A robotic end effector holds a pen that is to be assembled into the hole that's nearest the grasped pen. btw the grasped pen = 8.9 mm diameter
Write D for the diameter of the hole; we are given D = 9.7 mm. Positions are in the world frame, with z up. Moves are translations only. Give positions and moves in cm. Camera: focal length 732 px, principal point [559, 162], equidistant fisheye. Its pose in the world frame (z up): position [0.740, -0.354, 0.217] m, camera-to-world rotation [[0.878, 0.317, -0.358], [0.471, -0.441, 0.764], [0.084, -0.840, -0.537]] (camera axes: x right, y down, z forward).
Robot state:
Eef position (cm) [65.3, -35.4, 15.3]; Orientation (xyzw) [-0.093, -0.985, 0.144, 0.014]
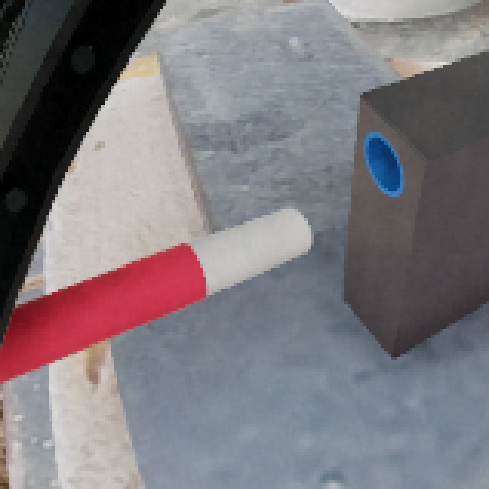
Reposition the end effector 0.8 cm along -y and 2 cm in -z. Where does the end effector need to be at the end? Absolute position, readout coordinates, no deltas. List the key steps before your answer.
Now at [65.3, -35.4, 15.3]
Move by [0.0, -0.8, -2.0]
x: 65.3 + 0.0 = 65.3
y: -35.4 - 0.8 = -36.2
z: 15.3 - 2.0 = 13.3
So: [65.3, -36.2, 13.3]
